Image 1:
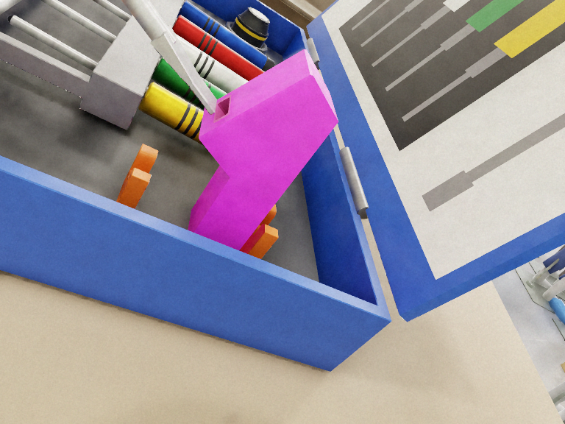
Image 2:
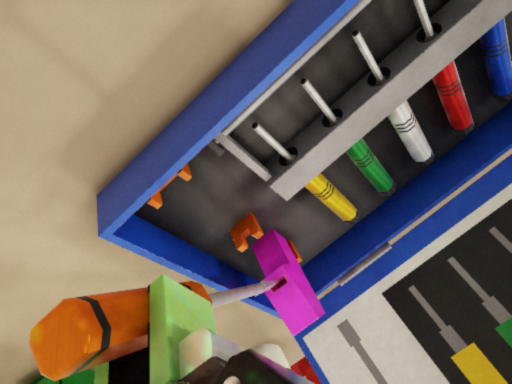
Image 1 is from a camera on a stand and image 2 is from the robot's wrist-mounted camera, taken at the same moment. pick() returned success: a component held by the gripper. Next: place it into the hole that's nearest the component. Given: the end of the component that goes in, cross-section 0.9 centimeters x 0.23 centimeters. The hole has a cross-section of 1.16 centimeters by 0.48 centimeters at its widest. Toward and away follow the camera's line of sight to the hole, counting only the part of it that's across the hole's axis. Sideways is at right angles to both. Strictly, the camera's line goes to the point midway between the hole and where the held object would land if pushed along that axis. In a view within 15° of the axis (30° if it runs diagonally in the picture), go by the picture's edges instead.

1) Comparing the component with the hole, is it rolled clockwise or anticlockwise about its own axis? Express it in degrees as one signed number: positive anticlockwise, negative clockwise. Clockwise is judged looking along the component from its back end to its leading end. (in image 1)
0
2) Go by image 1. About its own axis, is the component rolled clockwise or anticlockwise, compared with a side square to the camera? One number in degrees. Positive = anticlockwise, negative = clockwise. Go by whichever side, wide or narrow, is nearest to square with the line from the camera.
-19
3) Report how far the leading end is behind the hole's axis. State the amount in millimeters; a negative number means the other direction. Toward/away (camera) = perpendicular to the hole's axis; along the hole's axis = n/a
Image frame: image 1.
-2
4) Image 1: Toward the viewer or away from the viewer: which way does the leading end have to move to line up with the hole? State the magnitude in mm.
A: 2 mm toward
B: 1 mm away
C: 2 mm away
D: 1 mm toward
C
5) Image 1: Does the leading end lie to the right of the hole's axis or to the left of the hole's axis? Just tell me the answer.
left
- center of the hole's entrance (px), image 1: (222, 108)
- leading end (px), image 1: (214, 108)
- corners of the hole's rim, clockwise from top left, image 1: (217, 103), (229, 96), (228, 113), (215, 120)
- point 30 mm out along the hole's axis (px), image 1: (160, 23)
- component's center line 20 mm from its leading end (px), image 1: (173, 52)
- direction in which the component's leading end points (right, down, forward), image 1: [0.50, 0.67, 0.56]
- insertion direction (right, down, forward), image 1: [0.50, 0.66, 0.57]
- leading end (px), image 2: (272, 284)
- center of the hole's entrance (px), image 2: (278, 284)
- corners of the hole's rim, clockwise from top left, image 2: (269, 286), (283, 275), (287, 281), (273, 292)
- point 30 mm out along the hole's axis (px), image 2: (261, 288)
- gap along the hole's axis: 2 mm
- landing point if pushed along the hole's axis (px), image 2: (274, 284)
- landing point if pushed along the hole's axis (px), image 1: (218, 114)
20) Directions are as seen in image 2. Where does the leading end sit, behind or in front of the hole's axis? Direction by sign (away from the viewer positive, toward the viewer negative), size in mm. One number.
3
